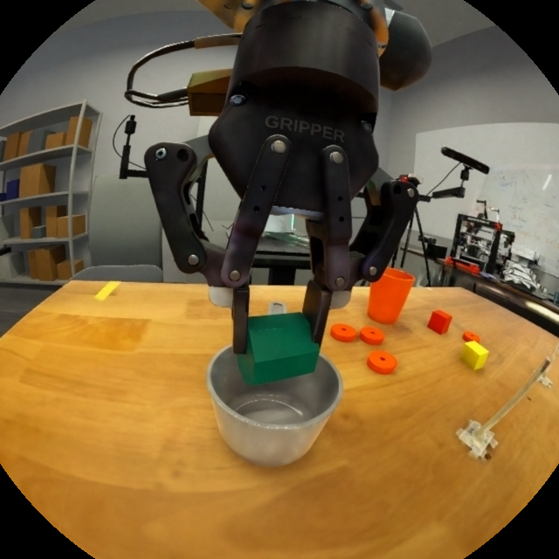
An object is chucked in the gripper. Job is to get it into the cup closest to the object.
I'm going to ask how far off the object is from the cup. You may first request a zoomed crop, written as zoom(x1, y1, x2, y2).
zoom(130, 220, 400, 490)
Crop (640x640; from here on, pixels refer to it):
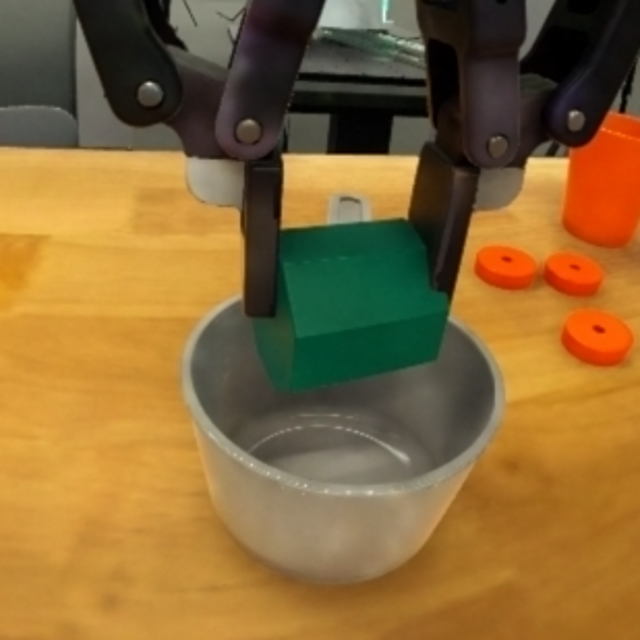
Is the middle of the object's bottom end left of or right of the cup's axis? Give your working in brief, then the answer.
Bottom at [333, 359], cup at [345, 363]
Gap along the axis ≈ 1.2 mm
Pushed straight in, it lands at [333, 363]
Its miss has a component of 12.4 px left
Scale that way ≈ 3.78 px/mm
Offset = 12.4 / 3.78 = 3.3 mm
=> Left
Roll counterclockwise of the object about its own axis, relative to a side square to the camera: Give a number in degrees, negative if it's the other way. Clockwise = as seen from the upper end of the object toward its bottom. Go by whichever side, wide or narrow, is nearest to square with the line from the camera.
27
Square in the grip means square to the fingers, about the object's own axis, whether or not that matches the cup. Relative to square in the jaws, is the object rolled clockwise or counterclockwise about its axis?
Counterclockwise
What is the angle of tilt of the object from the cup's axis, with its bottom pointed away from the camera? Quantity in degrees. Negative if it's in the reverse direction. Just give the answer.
0
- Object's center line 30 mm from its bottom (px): [346, 264]
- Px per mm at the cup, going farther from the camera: 2.4
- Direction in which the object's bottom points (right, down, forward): [-0.12, 0.95, 0.31]
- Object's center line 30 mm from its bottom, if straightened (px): [346, 264]
